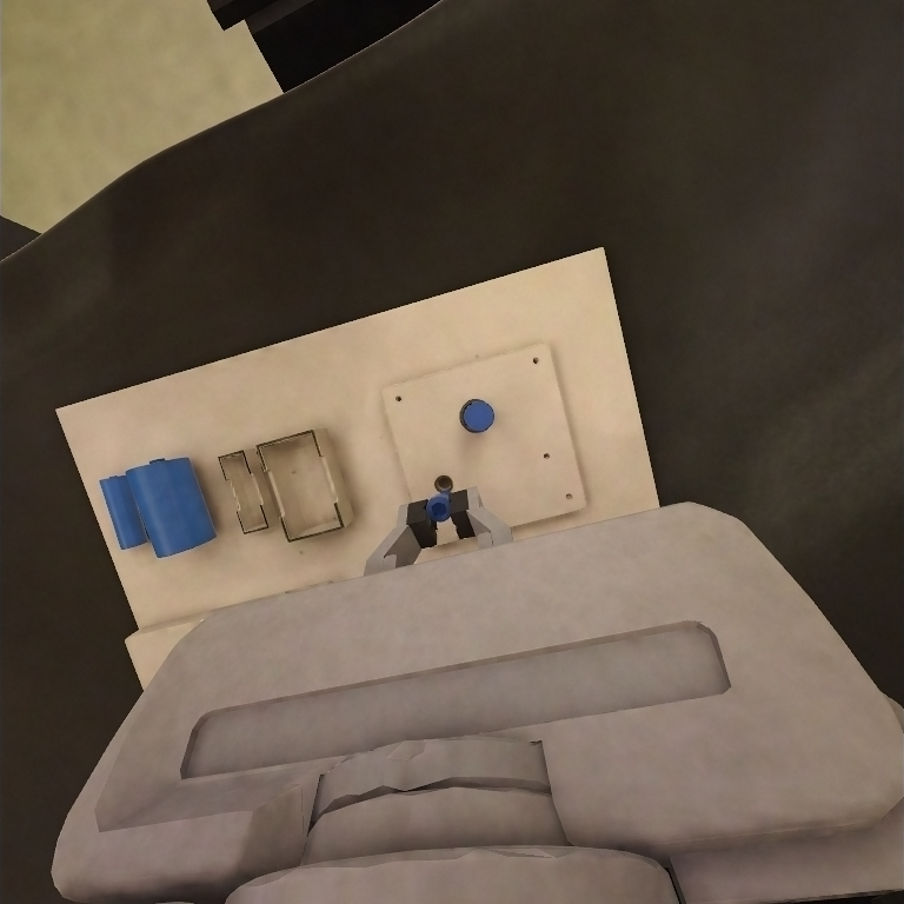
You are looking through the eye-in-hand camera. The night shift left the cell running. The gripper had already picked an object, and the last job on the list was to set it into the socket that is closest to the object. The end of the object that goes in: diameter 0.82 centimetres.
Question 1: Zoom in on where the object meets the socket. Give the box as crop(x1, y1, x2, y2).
crop(410, 440, 530, 560)
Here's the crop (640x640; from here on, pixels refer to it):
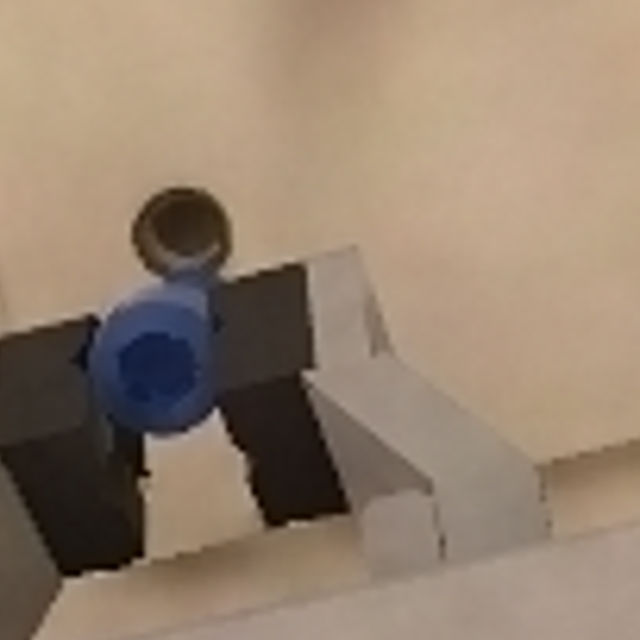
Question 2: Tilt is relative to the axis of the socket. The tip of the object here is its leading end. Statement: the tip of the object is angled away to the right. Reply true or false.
true
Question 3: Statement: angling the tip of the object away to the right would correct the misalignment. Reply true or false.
false
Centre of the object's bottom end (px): (195, 302)
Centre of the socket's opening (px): (183, 235)
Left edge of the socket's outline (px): (146, 235)
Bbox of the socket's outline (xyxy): [146, 199, 219, 271]
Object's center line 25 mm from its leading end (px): (160, 360)
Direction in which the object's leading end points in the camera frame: [0.11, -0.08, 0.99]
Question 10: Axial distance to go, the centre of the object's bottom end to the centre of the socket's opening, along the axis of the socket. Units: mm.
Unclear from nearly end-on: roughly 25 to 48 mm. A side view would settle it.
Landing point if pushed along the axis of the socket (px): (209, 242)
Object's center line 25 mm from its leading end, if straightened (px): (181, 367)
